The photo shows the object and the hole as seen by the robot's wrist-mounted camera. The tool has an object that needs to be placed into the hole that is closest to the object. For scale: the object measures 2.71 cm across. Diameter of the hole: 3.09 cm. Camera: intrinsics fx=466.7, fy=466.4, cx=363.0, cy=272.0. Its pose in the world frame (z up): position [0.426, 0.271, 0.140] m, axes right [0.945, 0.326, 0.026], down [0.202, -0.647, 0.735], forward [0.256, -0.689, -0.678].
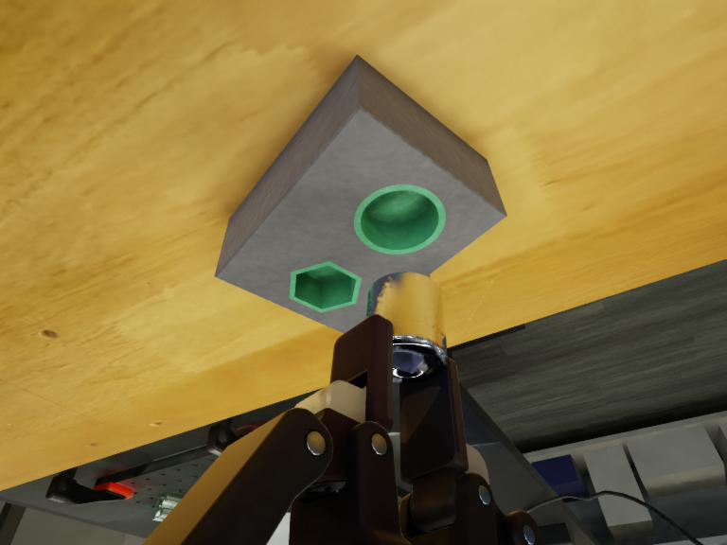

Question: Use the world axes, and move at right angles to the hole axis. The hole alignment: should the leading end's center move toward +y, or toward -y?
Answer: +y
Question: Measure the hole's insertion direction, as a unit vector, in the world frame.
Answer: [0.00, 0.00, -1.00]
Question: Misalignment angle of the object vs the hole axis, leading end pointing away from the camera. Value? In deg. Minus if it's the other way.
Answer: 1
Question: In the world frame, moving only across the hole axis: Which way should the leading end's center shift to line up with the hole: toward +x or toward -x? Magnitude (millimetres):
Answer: -x, 2 mm
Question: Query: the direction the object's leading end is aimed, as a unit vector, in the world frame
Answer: [0.10, 0.03, -0.99]
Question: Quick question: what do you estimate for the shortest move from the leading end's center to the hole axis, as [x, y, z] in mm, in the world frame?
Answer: [-2.4, 6.9, 0.0]
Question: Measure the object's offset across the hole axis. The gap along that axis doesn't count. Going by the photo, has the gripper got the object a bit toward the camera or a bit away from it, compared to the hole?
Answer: A bit away from the camera, 7 mm.
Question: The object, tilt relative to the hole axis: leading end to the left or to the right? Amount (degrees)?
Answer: Right, 6°
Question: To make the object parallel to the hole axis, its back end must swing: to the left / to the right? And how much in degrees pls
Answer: Right, 6°
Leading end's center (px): (405, 296)
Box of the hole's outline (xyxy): [360, 190, 438, 249]
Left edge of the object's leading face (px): (368, 298)
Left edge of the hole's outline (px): (360, 226)
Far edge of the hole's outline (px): (402, 249)
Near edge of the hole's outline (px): (396, 190)
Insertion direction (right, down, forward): [-0.03, -0.73, 0.68]
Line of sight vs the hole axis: 42°
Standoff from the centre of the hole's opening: 32 mm
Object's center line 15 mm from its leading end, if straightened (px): (409, 330)
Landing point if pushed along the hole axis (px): (398, 235)
